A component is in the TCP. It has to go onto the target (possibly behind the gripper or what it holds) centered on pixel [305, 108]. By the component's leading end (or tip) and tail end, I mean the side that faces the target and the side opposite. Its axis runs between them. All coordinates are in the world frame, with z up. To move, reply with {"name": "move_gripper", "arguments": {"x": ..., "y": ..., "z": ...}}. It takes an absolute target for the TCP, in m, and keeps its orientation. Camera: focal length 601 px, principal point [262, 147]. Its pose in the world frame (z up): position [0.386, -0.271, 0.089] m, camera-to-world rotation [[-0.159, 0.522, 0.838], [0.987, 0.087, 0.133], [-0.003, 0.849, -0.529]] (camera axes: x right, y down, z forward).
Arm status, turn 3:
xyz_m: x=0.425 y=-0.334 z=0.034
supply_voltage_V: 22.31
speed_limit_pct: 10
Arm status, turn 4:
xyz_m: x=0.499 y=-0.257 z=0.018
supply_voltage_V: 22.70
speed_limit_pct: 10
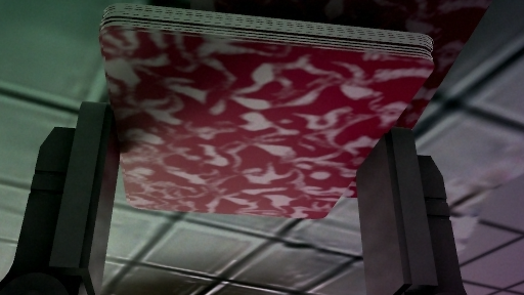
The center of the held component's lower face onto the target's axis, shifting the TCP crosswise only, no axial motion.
{"name": "move_gripper", "arguments": {"x": 0.498, "y": -0.242, "z": 0.018}}

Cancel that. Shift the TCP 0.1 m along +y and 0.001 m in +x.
{"name": "move_gripper", "arguments": {"x": 0.500, "y": -0.157, "z": 0.018}}

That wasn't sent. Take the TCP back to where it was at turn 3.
{"name": "move_gripper", "arguments": {"x": 0.425, "y": -0.334, "z": 0.034}}

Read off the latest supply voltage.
22.70 V
